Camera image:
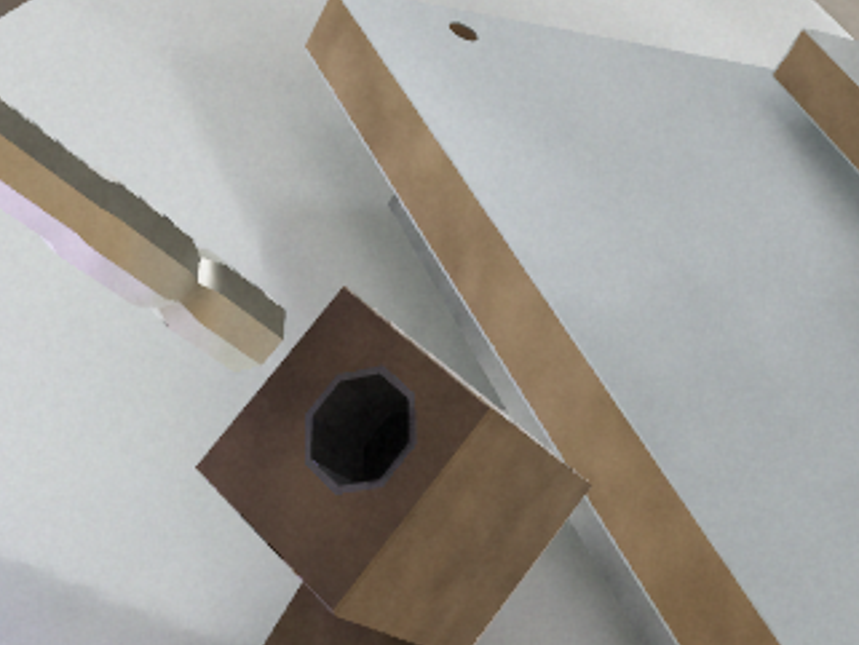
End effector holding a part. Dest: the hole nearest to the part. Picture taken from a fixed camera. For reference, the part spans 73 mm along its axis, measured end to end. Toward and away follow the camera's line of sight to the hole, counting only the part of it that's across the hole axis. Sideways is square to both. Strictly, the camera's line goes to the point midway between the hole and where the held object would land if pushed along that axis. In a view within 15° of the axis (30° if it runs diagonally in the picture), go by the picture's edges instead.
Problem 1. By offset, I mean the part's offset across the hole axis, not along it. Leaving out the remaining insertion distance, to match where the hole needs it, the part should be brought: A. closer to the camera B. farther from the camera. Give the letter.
A

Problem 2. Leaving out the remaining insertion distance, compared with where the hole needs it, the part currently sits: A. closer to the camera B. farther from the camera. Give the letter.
B

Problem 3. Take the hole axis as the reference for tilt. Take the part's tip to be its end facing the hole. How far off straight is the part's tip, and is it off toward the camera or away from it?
5°, toward the camera

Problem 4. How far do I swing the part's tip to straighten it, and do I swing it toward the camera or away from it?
5°, away from the camera

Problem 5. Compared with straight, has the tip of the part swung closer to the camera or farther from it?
closer

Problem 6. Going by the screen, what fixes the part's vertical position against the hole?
Bring it lower

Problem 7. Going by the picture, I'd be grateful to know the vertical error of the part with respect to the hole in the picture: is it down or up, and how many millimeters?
Up, 1.8 mm

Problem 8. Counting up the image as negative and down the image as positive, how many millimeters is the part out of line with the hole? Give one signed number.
-1.8 mm

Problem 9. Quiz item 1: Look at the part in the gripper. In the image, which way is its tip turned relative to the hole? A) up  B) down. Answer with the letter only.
B

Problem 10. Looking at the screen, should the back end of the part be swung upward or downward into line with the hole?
downward

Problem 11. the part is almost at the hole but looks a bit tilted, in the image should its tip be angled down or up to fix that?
its tip should be angled up.
